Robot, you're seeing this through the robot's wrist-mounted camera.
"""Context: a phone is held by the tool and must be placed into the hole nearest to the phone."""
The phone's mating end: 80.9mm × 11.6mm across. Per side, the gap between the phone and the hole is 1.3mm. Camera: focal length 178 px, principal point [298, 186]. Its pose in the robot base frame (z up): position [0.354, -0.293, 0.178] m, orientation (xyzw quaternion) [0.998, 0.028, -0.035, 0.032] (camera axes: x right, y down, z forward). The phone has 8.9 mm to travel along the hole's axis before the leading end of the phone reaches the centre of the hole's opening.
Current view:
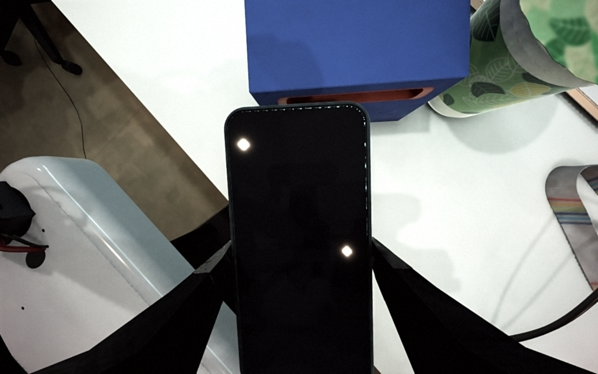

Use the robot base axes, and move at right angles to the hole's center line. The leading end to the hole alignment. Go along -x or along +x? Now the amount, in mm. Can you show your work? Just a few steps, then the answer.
Move right ≈ 33.2 mm, along [0.99, 0.09, 0.08]
Move farther from the camera ≈ 20.2 mm, along [0.08, 0.01, -1.00]
x: 33.2 × 0.99 + 20.2 × 0.08 = 34.5 mm
Final answer: 34.5 mm +x

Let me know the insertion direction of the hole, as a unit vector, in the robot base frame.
[-0.09, 1.00, 0.00]

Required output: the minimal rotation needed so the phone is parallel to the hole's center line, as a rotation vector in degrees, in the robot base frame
[0, 0, 0]

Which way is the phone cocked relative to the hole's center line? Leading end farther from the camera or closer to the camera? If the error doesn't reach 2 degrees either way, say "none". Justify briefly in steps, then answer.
If it were straight, the phone would be seen about 69° from end-on
It's seen about 69° from end-on
Its back end leans 69 - 69 = 0°
Final answer: none

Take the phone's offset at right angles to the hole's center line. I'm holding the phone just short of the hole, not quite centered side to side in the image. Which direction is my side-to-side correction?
Rightward.

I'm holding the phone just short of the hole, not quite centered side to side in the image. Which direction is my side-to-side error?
Leftward.

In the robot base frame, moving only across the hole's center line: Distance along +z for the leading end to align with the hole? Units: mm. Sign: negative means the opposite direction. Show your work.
Move right ≈ 33.2 mm, along [0.99, 0.09, 0.08]
Move farther from the camera ≈ 20.2 mm, along [0.08, 0.01, -1.00]
z: 33.2 × 0.08 + 20.2 × -1.0 = -17.5 mm
Final answer: -17.5

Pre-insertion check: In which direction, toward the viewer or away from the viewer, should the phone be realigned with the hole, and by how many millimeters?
Away from the viewer, 20.2 mm

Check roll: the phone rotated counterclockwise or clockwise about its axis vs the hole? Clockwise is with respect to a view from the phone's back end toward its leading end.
Clockwise

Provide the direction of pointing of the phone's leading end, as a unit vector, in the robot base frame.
[-0.10, 1.00, 0.00]
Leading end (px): [294, 105]
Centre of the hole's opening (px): [351, 98]
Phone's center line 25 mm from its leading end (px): [296, 150]
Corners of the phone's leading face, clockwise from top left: [232, 105], [357, 98], [352, 105], [239, 112]
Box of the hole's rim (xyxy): [287, 88, 421, 106]
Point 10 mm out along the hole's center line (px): [351, 114]
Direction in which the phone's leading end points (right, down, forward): [-0.04, -1.00, -0.06]
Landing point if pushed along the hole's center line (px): [294, 89]
